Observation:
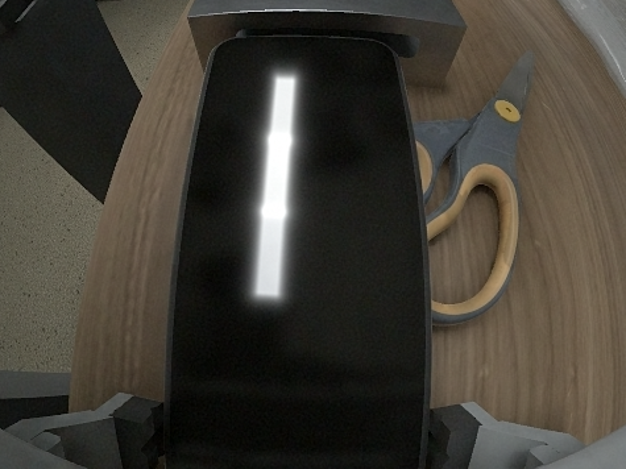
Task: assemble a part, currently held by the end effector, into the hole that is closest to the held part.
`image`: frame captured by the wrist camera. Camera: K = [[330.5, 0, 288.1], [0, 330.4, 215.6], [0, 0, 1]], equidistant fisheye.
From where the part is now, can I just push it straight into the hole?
Not yet. Swing the part's rear end 5° nearer to the camera, pivoting on its leading end. Shift the part 10.4 mm to the right and 2.9 mm further from the camera. Then guide it straight in.
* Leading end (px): (304, 40)
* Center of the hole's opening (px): (329, 40)
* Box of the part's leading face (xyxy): [228, 33, 379, 50]
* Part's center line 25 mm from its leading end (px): (304, 84)
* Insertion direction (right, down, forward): [0.03, -0.92, 0.39]
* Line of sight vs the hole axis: 36°
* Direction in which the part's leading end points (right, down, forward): [0.03, -0.95, 0.32]
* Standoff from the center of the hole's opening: 3.4 mm
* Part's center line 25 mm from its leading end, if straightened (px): (304, 80)
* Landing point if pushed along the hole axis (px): (304, 36)
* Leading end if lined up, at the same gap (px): (329, 45)
